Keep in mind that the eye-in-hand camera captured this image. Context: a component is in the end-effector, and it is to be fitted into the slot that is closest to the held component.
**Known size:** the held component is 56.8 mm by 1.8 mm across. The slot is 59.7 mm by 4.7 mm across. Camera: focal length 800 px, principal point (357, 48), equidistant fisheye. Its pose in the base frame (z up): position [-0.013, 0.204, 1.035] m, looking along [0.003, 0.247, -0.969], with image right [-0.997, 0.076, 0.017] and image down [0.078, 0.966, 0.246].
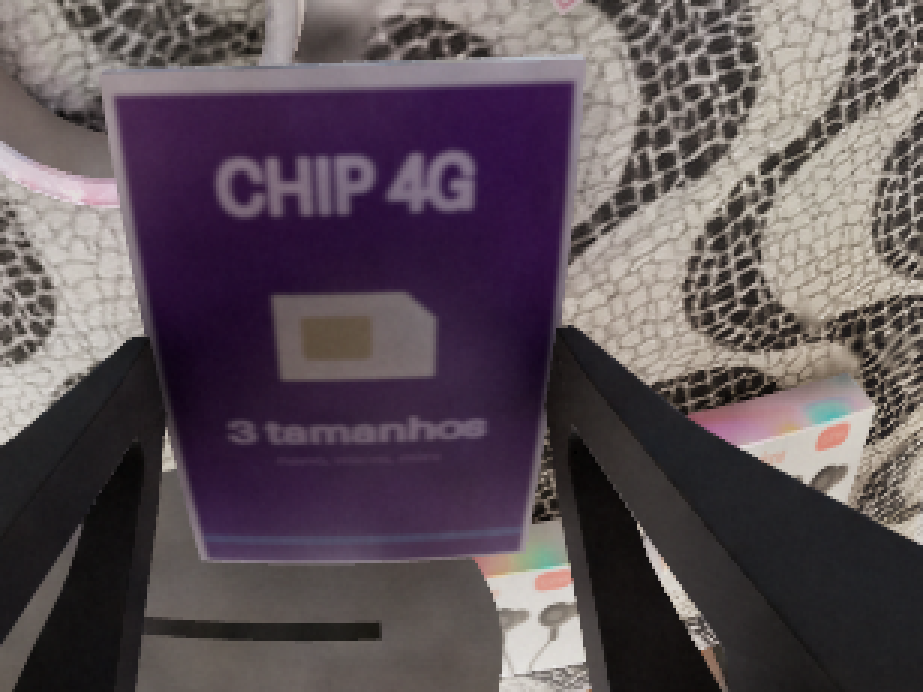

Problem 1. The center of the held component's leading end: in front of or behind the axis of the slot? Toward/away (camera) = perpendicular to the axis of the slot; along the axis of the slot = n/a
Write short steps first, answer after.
Leading end at (363, 558), slot at (230, 630)
Gap along the axis ≈ 26.6 mm
Pushed straight in, it lands at (367, 637)
Its miss has a component of 24.1 px toward the viewer
Scale that way ≈ 3.88 px/mm
Offset = 24.1 / 3.88 = 6.2 mm
Answer: in front

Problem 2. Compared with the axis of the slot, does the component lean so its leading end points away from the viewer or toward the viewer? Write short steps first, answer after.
If it were straight, the component would be seen about 39° from end-on
It's seen about 35° from end-on
Its tail end leans 39 - 35 = 4° toward the viewer, so its leading end points away from the viewer
Answer: away

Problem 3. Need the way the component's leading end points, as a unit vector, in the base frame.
[0.04, 1.00, -0.07]

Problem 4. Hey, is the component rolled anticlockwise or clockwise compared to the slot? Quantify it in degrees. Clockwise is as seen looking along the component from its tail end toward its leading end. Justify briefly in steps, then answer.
Across its leading end, its midline runs from (203, 556) to (522, 548)
Matched to the slot, that would run from (203, 557) to (522, 547)
So it's rolled about 0°
Answer: 0 deg

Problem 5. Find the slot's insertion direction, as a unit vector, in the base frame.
[0.04, 1.00, 0.00]

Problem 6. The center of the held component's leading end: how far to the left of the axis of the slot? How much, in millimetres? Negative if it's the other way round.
-26.5

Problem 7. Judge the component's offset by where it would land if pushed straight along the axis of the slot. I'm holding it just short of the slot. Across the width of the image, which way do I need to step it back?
To the left.

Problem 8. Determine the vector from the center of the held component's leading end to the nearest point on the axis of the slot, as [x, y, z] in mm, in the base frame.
[27.2, -1.0, -1.8]

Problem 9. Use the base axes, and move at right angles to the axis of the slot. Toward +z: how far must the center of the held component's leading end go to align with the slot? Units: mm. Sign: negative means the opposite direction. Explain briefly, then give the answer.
Move to the right ≈ -26.5 mm, along [-0.99, 0.04, -0.16]
Move away from the viewer ≈ 6.2 mm, along [0.16, -0.01, -0.99]
z: -26.5 × -0.16 + 6.2 × -0.99 = -1.9 mm
Answer: -1.9
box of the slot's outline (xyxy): [85, 610, 380, 639]
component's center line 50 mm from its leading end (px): (353, 350)
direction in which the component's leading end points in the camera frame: [0.03, 0.95, 0.31]
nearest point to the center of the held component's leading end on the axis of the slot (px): (209, 551)
